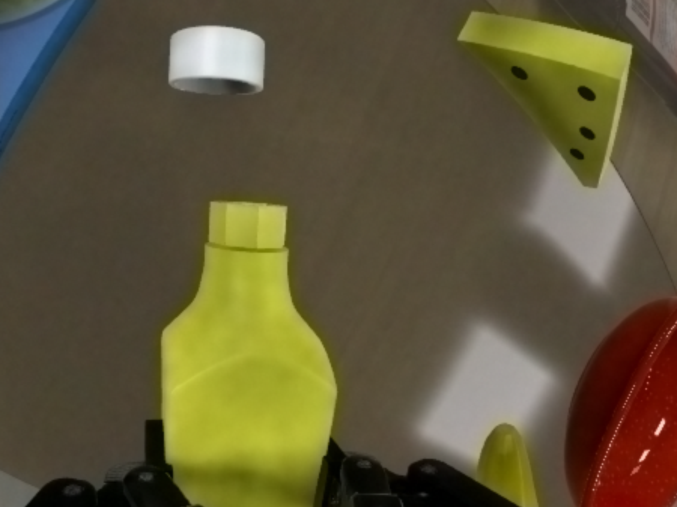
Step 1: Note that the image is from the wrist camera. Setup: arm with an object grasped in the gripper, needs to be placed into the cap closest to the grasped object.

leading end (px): (249, 203)
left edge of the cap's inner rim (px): (174, 85)
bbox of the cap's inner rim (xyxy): [174, 77, 257, 93]
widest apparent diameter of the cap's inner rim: 83 px
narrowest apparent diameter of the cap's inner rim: 15 px
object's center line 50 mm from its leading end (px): (239, 370)
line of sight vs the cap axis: 79°
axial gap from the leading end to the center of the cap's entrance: 33.6 mm
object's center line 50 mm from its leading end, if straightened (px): (237, 369)
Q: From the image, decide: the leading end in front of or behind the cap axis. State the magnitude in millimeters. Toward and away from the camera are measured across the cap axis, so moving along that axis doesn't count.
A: Unclear from this view: probably between 7.0 mm in front and 4.0 mm behind. I'd look again from closer, or from another side.
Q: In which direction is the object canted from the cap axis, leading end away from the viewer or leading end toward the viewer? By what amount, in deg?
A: 0°
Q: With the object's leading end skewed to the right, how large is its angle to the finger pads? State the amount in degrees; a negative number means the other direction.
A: 0
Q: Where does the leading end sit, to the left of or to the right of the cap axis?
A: right
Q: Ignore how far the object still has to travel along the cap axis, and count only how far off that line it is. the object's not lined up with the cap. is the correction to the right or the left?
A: to the left
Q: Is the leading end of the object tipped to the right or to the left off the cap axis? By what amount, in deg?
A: left, 1°
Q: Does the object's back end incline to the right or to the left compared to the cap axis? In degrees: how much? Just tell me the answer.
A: right, 1°
